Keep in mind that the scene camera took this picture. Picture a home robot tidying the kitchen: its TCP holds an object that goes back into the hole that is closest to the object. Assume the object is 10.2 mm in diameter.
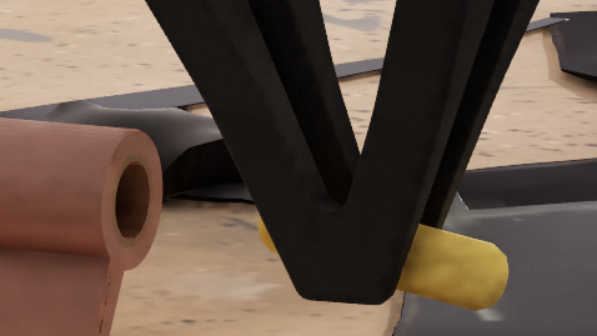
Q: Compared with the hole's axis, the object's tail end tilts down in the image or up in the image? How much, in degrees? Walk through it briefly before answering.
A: Leading end at [264, 217]
30 mm back along its center line: [445, 266]
If it were straight, that would be at [448, 235]
The difference has a component of 31.8 px down in the image
At about 6.69 px/mm, that's 31.8 / 6.69 = 4.8 mm
Its tail end leans asin(4.8 / 30) = 9° that way, so its leading end points up in the image
Final answer: 9 deg down
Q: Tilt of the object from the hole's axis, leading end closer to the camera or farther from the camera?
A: Closer
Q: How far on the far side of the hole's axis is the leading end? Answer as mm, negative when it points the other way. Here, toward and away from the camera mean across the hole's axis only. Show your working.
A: Leading end at [264, 217], hole at [132, 200]
Gap along the axis ≈ 21.2 mm
Pushed straight in, it lands at [139, 206]
Its miss has a component of 7.5 px farther from the camera
Scale that way ≈ 2.77 px/mm
Offset = 7.5 / 2.77 = 2.7 mm
Final answer: 2.7
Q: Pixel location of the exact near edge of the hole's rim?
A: [115, 198]
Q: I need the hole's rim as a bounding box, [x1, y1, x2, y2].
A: [115, 161, 149, 239]
